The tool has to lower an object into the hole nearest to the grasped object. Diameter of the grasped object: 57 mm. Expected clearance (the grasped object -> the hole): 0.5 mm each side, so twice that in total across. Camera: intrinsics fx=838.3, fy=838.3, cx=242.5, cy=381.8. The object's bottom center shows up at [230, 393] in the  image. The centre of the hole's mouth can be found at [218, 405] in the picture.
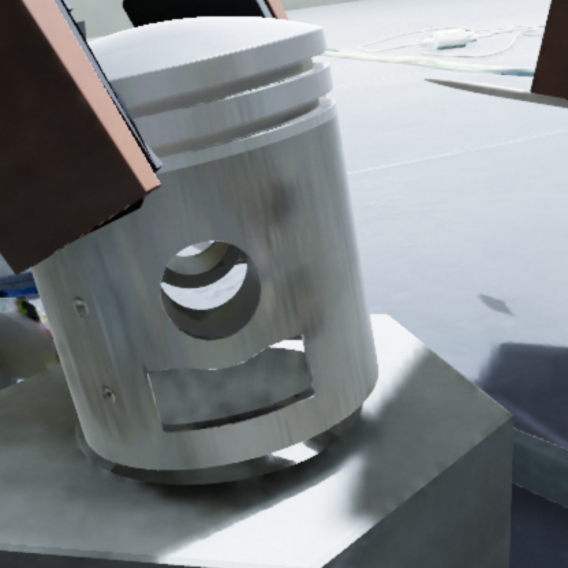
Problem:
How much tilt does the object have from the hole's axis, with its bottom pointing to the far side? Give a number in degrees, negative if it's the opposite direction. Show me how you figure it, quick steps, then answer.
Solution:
Bottom at [230, 393]
50 mm back along its center line: [166, 128]
If it were straight, that would be at [193, 125]
The difference has a component of 2.4 px to the far side
At about 0.9 px/mm, that's 2.4 / 0.9 = 2.7 mm
Its top leans asin(2.7 / 50) = 3° that way, so its bottom points to the near side
Answer: -3
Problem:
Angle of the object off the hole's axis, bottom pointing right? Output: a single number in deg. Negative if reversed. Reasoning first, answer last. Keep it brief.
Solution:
Bottom at [230, 393]
50 mm back along its center line: [166, 128]
If it were straight, that would be at [193, 125]
The difference has a component of 27.5 px left
At about 5.98 px/mm, that's 27.5 / 5.98 = 4.6 mm
Its top leans asin(4.6 / 50) = 5° that way, so its bottom points right
Answer: +5
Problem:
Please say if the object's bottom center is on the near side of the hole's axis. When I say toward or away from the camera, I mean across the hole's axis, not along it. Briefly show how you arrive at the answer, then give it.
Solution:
Bottom at [230, 393], hole at [218, 405]
Gap along the axis ≈ 5.9 mm
Pushed straight in, it lands at [233, 420]
Its miss has a component of 16.8 px to the near side
Scale that way ≈ 2.33 px/mm
Offset = 16.8 / 2.33 = 7.2 mm
Answer: yes
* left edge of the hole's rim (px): [76, 425]
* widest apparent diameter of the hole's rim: 290 px
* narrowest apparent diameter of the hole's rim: 132 px
